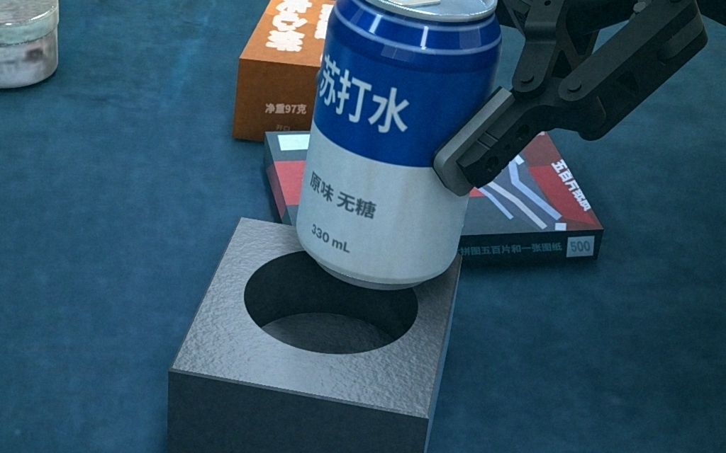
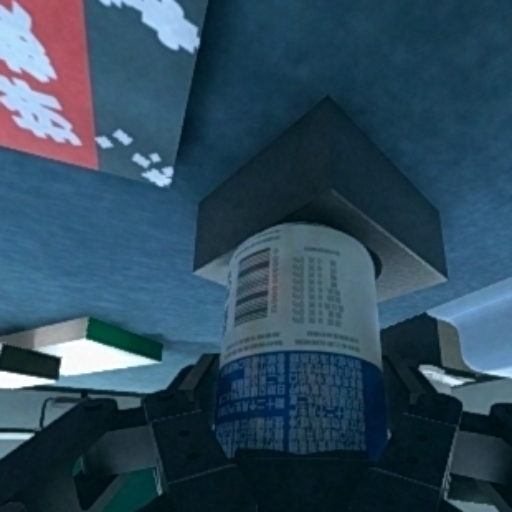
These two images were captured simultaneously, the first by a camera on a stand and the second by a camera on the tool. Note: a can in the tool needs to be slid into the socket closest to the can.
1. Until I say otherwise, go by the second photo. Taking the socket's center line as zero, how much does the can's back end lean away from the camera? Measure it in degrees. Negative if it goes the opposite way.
-5.6
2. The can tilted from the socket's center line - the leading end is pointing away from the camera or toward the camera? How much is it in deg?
Away, 5.6°
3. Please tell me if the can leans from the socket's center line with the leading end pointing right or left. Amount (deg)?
Right, 0.6°
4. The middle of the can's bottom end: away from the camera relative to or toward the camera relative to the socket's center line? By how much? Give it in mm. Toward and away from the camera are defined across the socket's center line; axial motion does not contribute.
Toward, 26 mm
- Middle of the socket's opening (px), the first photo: (331, 299)
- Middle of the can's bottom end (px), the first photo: (372, 257)
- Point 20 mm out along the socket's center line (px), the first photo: (335, 256)
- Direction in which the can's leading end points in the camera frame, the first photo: [-0.16, 0.86, 0.49]
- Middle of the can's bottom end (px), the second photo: (300, 257)
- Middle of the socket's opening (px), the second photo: (317, 273)
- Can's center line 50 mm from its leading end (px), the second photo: (300, 360)
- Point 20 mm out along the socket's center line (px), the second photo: (317, 309)
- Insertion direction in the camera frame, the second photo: [0.00, -0.96, 0.29]
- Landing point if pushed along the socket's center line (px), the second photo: (300, 247)
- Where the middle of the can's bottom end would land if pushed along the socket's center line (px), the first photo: (371, 267)
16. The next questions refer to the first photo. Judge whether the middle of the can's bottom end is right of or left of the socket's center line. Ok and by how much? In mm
Right, 14 mm
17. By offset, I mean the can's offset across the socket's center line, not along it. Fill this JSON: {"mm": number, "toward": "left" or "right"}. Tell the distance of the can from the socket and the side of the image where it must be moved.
{"mm": 14, "toward": "left"}
